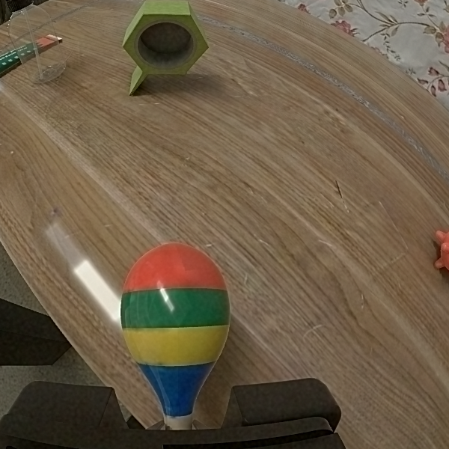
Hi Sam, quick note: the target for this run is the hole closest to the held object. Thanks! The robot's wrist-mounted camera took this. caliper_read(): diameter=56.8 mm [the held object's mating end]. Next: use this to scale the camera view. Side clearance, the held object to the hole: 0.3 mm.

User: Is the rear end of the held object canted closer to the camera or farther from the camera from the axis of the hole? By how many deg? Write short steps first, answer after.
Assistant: If it were straight, the held object would be seen about 67° from end-on
It's seen about 75° from end-on
Its rear end leans 75 - 67 = 8° farther from the camera, so its leading end points closer to the camera
Final answer: farther, 8°
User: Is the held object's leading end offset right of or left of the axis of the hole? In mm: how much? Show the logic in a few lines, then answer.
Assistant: Leading end at (173, 244), hole at (165, 45)
Gap along the axis ≈ 228.0 mm
Pushed straight in, it lands at (168, 42)
Its miss has a component of 3.2 px right
Scale that way ≈ 0.98 px/mm
Offset = 3.2 / 0.98 = 3.3 mm
Final answer: right, 3.3 mm
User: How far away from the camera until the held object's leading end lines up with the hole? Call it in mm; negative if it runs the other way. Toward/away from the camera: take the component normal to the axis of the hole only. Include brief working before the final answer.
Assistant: Leading end at (173, 244), hole at (165, 45)
Gap along the axis ≈ 228.0 mm
Pushed straight in, it lands at (168, 42)
Its miss has a component of 3.7 px closer to the camera
Scale that way ≈ 0.78 px/mm
Offset = 3.7 / 0.78 = 4.7 mm
Final answer: 4.7
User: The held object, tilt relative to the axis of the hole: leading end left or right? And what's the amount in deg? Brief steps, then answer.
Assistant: Leading end at (173, 244)
50 mm back along its center line: (175, 337)
If it were straight, that would be at (175, 337)
The difference has a component of 0.2 px right
At about 1.96 px/mm, that's 0.2 / 1.96 = 0.1 mm
Its rear end leans asin(0.1 / 50) = 0° that way
Final answer: 0°
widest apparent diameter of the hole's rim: 56 px
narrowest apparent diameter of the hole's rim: 45 px
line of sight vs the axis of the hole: 27°
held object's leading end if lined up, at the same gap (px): (167, 247)
